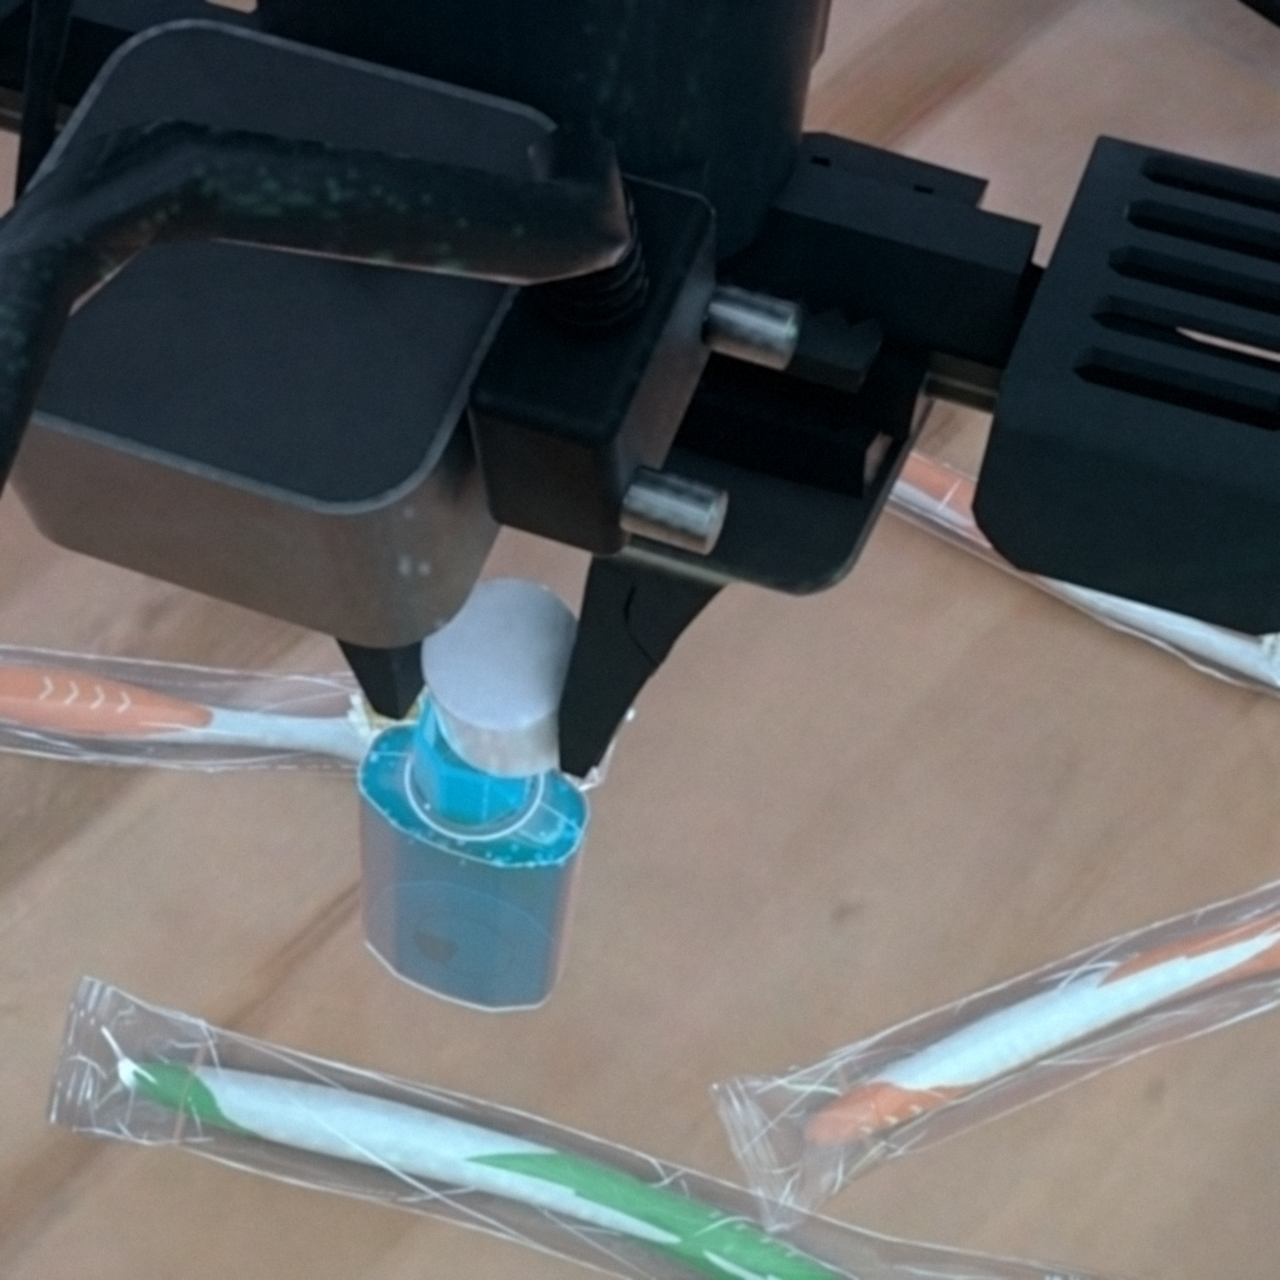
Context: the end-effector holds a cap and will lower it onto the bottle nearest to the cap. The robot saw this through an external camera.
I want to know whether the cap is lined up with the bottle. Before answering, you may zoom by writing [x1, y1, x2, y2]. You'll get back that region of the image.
[390, 550, 700, 860]
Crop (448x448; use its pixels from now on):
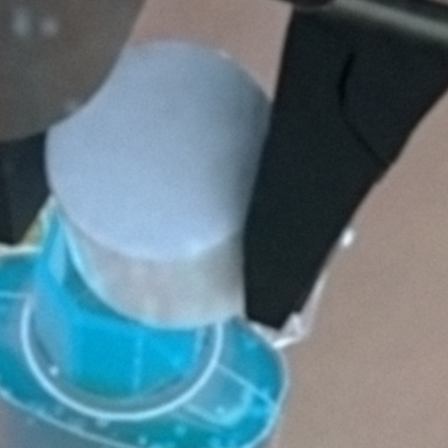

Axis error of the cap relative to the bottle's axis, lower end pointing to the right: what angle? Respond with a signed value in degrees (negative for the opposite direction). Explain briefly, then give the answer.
Lower end at (185, 216)
10 mm back along its center line: (173, 179)
If it were straight, that would be at (190, 167)
The difference has a component of 15.9 px to the left
At about 10.62 px/mm, that's 15.9 / 10.62 = 1.5 mm
Its rear end leans asin(1.5 / 10) = 9° that way, so its lower end points to the right
Final answer: 9

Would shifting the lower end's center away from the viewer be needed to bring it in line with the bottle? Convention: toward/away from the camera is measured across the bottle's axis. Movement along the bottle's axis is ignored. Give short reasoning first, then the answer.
Lower end at (185, 216), bottle at (125, 256)
Gap along the axis ≈ 5.5 mm
Pushed straight on, it lands at (183, 242)
Its miss has a component of 18.3 px away from the viewer
Scale that way ≈ 9.04 px/mm
Offset = 18.3 / 9.04 = 2.0 mm
Final answer: no

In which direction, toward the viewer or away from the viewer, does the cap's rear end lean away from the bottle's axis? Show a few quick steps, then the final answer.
Lower end at (185, 216)
10 mm back along its center line: (173, 179)
If it were straight, that would be at (190, 167)
The difference has a component of 12.5 px toward the viewer
At about 9.31 px/mm, that's 12.5 / 9.31 = 1.3 mm
Its rear end leans asin(1.3 / 10) = 7° that way, so its lower end points away from the viewer
Final answer: toward

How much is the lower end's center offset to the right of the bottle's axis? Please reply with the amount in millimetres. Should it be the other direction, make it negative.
5.5

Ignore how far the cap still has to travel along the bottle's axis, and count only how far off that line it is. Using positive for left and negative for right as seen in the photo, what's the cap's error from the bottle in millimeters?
-5.5 mm
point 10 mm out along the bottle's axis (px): (128, 208)
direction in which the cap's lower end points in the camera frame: [0.06, 0.37, 0.93]
